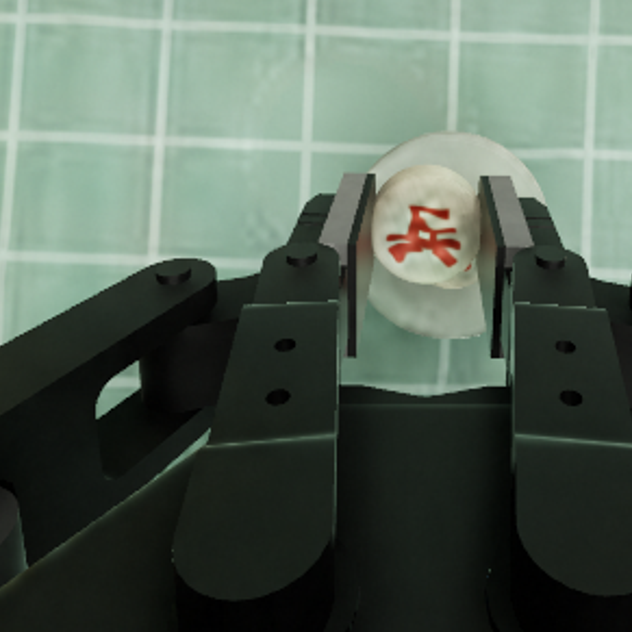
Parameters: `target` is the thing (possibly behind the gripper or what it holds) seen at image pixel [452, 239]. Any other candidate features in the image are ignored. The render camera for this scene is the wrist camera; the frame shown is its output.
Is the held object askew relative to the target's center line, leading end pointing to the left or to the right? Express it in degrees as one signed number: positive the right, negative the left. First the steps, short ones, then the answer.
Leading end at (426, 214)
10 mm back along its center line: (426, 232)
If it were straight, that would be at (426, 220)
The difference has a component of 0.1 px to the right
At about 4.67 px/mm, that's 0.1 / 4.67 = 0.0 mm
Its tail end leans asin(0.0 / 10) = 0° that way
Final answer: 0
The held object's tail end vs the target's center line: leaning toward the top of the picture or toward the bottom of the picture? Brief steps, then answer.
Leading end at (426, 214)
10 mm back along its center line: (426, 232)
If it were straight, that would be at (426, 220)
The difference has a component of 12.6 px toward the bottom of the picture
At about 4.71 px/mm, that's 12.6 / 4.71 = 2.7 mm
Its tail end leans asin(2.7 / 10) = 16° that way, so its leading end points toward the top of the picture
Final answer: down
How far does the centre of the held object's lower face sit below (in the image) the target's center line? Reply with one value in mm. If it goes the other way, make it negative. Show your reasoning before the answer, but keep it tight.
Leading end at (426, 214), target at (452, 239)
Gap along the axis ≈ 17.7 mm
Pushed straight on, it lands at (427, 206)
Its miss has a component of 33.9 px toward the top of the picture
Scale that way ≈ 3.98 px/mm
Offset = 33.9 / 3.98 = 8.5 mm
Final answer: -8.5
